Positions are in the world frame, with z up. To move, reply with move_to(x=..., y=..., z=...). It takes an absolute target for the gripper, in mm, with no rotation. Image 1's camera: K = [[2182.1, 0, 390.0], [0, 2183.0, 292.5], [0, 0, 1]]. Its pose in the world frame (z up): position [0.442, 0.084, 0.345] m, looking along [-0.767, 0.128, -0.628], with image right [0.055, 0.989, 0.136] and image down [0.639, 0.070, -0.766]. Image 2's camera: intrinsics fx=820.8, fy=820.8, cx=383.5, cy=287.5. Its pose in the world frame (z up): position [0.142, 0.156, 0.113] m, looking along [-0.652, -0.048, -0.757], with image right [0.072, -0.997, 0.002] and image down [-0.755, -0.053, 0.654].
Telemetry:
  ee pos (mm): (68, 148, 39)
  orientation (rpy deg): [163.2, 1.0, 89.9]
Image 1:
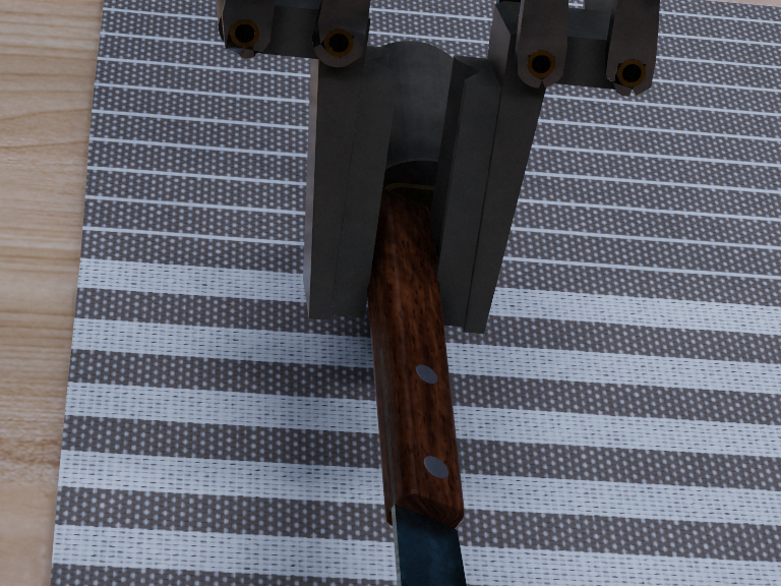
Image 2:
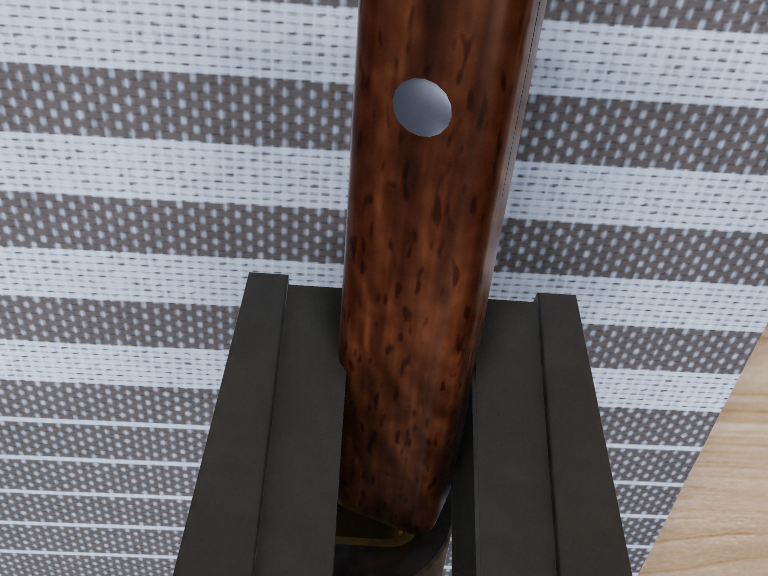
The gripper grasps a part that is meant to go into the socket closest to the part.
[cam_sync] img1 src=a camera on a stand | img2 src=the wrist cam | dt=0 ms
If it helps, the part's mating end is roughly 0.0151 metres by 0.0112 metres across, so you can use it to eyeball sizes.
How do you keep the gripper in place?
move_to(x=68, y=148, z=39)
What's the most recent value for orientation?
[163.2, 1.0, 89.9]
